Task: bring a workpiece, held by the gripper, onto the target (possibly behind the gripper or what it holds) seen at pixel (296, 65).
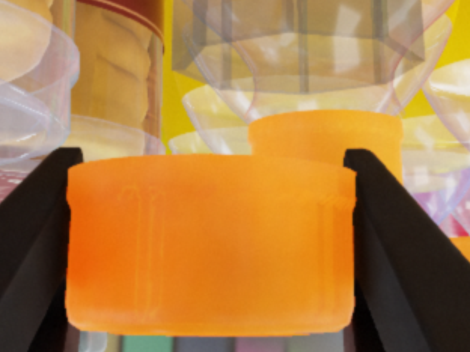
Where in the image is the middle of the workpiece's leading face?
(213, 175)
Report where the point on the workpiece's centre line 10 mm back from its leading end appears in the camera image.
(211, 270)
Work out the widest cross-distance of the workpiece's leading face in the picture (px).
289 px
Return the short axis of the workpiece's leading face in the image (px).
39 px
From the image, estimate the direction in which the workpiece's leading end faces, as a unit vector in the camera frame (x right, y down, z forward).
[0.01, -0.95, 0.31]
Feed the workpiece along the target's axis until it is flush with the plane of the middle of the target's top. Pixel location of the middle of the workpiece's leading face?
(213, 89)
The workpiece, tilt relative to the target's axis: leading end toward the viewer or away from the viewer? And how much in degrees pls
toward, 1°
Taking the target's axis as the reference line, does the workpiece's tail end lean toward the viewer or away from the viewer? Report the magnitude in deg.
away, 1°
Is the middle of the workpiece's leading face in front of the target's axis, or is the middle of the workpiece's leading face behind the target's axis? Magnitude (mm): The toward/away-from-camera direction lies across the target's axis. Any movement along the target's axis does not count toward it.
behind, 10.2 mm
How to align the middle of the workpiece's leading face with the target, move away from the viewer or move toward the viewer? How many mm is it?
toward, 10.2 mm
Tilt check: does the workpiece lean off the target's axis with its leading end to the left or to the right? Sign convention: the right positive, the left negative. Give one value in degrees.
1
